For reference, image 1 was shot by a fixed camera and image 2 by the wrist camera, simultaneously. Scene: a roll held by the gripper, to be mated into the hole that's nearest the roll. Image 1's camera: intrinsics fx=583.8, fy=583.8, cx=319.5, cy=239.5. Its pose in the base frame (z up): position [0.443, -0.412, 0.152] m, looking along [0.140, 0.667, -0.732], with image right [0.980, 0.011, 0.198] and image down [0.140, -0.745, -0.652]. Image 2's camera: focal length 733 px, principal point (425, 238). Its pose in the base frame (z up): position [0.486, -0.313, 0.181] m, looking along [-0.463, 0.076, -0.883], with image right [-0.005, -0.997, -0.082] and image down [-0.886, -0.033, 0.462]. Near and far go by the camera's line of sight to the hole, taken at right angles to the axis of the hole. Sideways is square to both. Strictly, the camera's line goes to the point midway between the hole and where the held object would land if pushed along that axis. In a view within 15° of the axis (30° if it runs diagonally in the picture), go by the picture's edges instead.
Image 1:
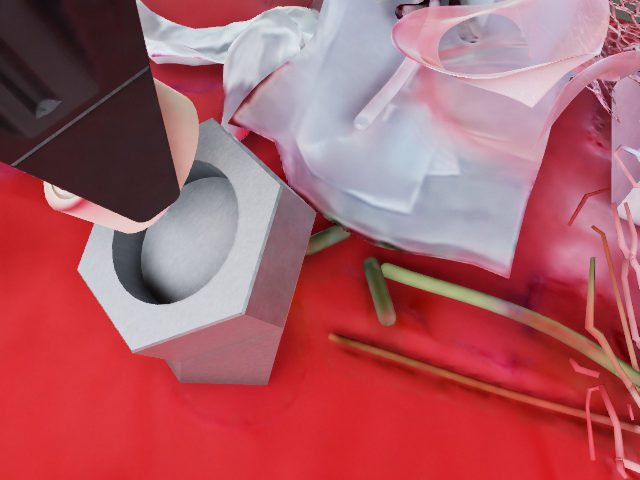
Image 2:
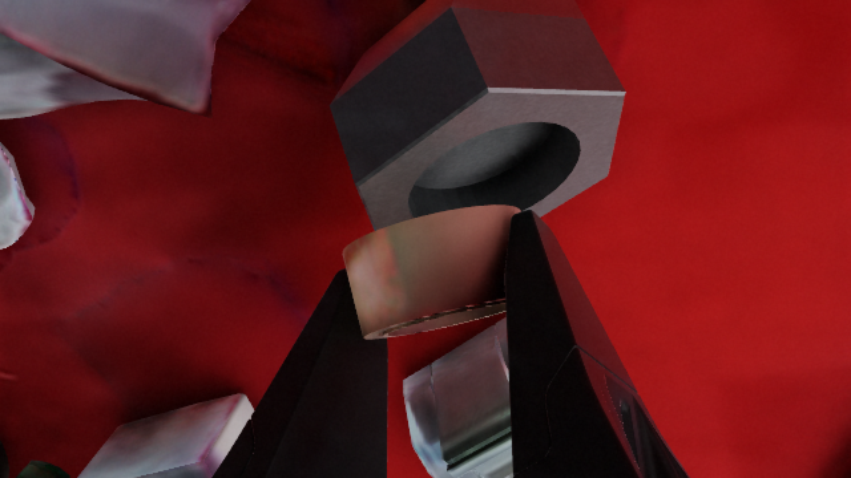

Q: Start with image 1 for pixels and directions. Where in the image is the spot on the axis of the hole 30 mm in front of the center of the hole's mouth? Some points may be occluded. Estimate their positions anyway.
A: (80, 183)
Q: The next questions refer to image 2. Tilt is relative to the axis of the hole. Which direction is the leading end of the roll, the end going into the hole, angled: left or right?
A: right
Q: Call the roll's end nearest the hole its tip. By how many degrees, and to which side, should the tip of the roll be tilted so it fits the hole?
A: 6° to the left
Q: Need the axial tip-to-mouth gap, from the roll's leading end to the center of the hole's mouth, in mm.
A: 7 mm
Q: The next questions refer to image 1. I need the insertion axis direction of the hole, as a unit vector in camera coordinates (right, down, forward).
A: [0.39, 0.29, 0.87]
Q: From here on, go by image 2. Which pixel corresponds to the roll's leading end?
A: (431, 231)
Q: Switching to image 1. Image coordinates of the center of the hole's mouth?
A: (172, 229)
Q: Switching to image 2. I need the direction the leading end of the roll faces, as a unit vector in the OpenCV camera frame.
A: [-0.25, -0.94, 0.21]
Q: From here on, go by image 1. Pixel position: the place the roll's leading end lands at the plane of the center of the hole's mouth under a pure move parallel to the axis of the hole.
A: (168, 173)
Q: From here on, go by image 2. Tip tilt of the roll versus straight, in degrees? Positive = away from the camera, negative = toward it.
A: -13°
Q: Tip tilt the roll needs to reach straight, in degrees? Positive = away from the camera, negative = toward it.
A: +13°
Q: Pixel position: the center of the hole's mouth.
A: (495, 181)
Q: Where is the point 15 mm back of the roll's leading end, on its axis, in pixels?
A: (451, 304)
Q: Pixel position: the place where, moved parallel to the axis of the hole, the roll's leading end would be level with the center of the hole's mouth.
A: (421, 204)
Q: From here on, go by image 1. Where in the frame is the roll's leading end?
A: (152, 163)
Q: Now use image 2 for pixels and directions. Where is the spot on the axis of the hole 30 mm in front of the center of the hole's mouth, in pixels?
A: (550, 311)
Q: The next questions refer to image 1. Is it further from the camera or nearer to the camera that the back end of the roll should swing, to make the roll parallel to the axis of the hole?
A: nearer
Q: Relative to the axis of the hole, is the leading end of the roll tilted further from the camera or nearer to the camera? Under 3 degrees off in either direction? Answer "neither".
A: nearer
